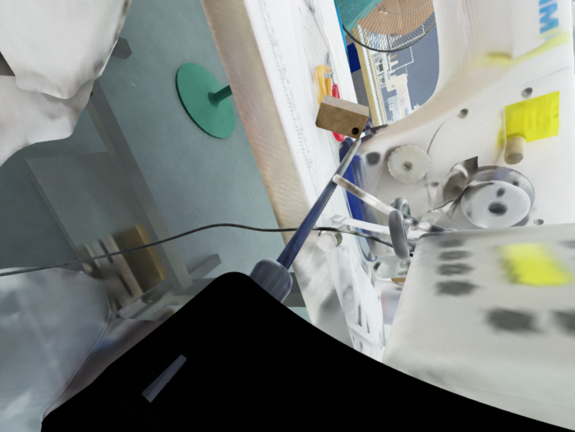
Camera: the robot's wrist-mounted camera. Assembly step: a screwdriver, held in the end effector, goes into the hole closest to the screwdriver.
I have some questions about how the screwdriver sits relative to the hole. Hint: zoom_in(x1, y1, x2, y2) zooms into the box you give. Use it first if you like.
zoom_in(310, 90, 410, 190)
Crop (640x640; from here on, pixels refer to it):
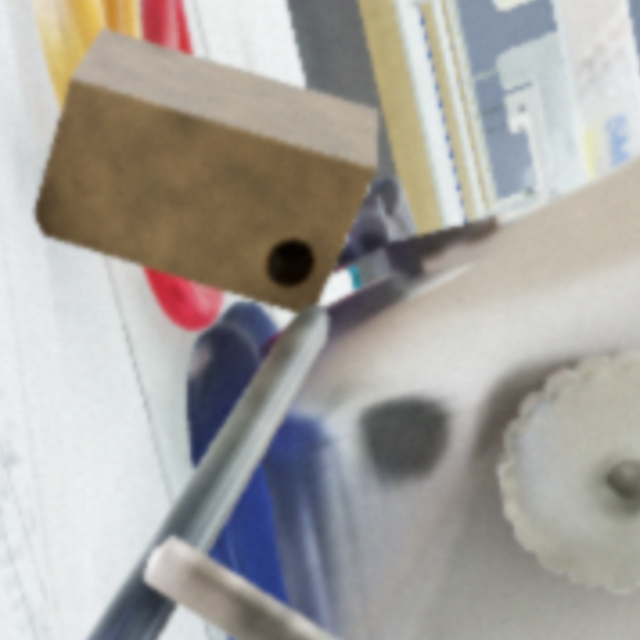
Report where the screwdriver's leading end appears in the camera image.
(319, 309)
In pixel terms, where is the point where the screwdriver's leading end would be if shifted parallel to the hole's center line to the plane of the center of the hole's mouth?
(320, 305)
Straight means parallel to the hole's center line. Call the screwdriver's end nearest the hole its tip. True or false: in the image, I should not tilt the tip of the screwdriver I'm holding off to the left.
False
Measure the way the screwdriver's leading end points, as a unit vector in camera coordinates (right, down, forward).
[0.42, -0.54, 0.73]
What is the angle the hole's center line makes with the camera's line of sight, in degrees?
19°
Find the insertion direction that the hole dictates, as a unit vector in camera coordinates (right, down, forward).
[0.27, -0.62, 0.73]
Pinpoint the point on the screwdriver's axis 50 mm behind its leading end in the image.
(250, 415)
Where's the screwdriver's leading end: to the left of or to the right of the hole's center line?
Right
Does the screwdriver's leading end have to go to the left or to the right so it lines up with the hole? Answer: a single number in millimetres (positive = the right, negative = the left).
-5.4
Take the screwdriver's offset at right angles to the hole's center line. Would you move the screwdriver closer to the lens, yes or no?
Yes
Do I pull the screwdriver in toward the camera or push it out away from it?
Pull it in toward the camera, 6.5 mm.
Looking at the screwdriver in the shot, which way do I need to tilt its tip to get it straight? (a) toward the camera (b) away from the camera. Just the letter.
a
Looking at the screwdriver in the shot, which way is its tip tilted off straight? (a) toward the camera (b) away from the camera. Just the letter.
b
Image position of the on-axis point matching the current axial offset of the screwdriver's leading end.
(289, 268)
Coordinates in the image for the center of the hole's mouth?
(290, 263)
